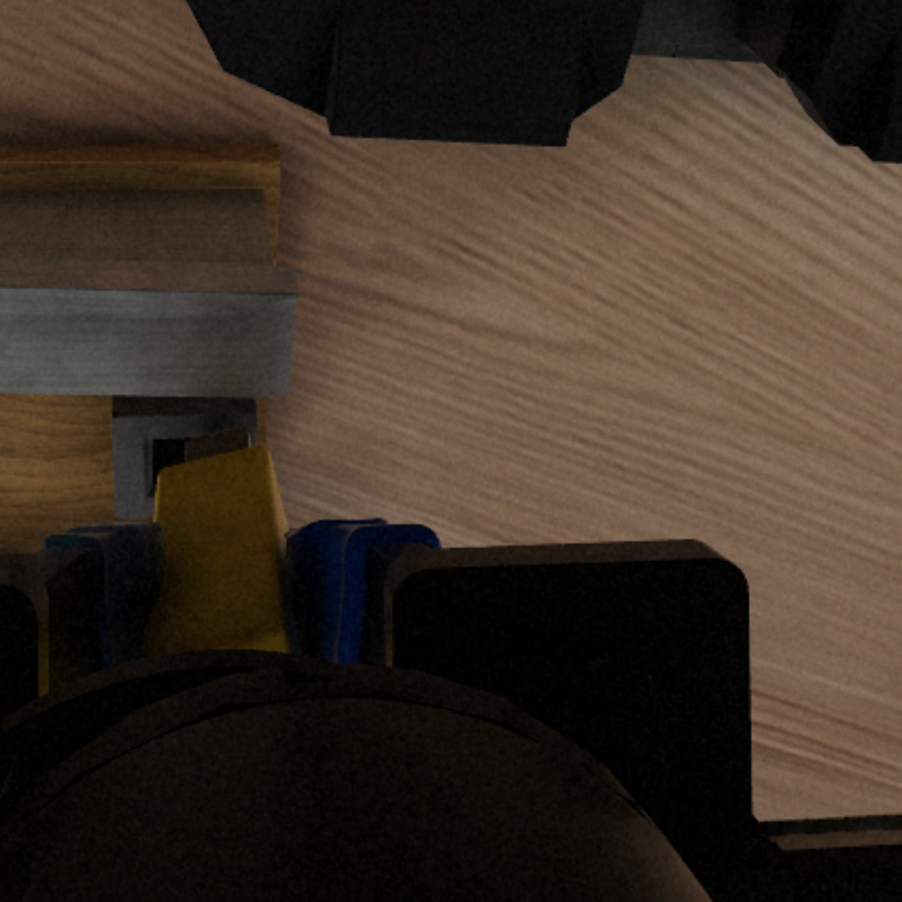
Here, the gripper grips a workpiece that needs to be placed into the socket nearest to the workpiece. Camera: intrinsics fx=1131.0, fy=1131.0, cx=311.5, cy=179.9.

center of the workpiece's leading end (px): x=222, y=454
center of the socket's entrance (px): x=184, y=467
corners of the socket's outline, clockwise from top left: x=145, y=441, x=223, y=438, x=222, y=493, x=147, y=495
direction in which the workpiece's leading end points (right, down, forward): [-0.09, -0.23, 0.97]
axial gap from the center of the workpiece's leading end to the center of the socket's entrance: 4 mm
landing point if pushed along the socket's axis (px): x=222, y=438
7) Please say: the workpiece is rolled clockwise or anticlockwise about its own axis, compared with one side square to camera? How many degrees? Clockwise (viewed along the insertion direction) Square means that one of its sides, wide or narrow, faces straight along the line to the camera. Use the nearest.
anticlockwise, 11 degrees
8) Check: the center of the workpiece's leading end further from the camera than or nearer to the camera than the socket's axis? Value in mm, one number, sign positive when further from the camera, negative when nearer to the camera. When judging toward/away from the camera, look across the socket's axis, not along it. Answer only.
-7
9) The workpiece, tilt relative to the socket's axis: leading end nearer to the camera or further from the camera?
further
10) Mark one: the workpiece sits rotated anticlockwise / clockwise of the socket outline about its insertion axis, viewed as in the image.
anticlockwise
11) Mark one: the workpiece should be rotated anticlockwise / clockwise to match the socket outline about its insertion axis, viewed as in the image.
clockwise
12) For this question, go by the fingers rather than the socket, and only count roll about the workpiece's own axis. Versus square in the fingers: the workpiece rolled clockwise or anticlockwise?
anticlockwise
